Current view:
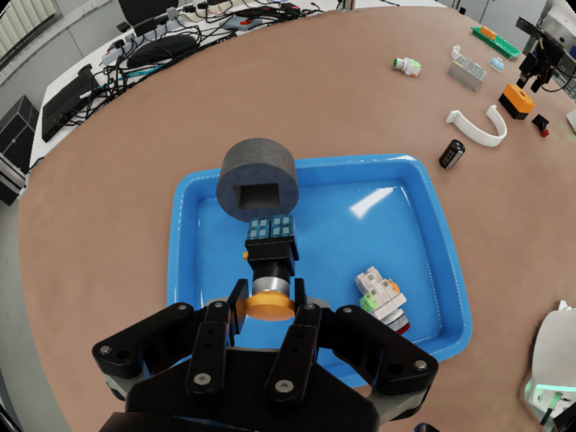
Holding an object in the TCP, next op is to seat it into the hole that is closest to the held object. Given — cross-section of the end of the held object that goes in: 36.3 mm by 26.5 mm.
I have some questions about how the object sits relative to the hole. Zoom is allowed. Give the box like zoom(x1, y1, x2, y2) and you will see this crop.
zoom(140, 130, 380, 370)
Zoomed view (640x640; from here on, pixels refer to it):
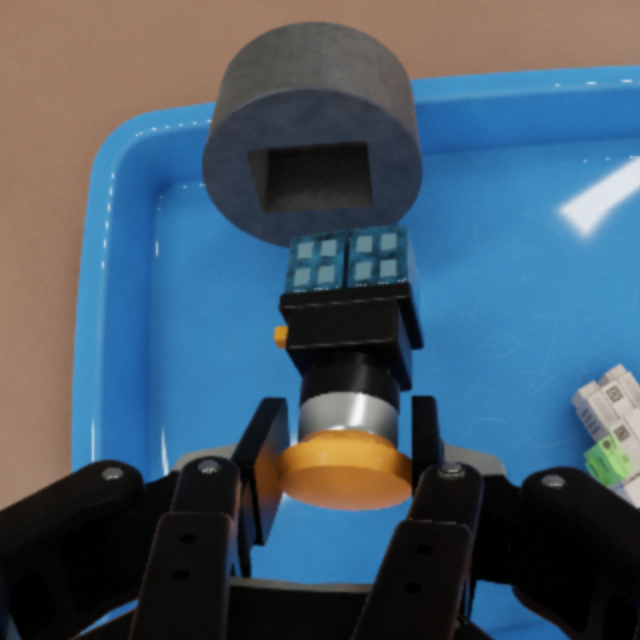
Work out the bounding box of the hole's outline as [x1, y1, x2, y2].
[245, 140, 373, 214]
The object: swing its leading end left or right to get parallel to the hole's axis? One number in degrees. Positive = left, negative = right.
4
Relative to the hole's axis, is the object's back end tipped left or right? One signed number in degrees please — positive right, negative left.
-4
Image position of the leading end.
(358, 245)
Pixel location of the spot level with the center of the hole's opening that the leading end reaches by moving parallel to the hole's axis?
(356, 179)
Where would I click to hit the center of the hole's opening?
(311, 179)
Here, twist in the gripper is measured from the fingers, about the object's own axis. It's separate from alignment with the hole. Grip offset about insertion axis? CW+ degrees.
-9°
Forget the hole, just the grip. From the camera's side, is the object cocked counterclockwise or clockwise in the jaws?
counterclockwise
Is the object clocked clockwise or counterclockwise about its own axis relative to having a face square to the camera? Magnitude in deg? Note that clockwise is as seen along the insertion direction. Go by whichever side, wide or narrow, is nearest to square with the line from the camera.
counterclockwise, 15°
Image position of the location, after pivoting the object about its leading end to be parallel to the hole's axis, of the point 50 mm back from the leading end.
(362, 389)
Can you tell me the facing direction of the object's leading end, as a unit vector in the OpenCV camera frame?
[0.01, -0.74, 0.67]
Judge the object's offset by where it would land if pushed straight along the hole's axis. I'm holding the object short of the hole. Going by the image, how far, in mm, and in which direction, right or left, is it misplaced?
15.3 mm, right
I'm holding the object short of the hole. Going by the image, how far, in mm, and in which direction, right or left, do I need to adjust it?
15.3 mm, left
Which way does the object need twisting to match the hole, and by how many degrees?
Clockwise, 7°
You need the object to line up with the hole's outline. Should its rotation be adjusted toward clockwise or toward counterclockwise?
It should be adjusted toward clockwise.
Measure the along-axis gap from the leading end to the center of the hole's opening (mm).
29.9 mm
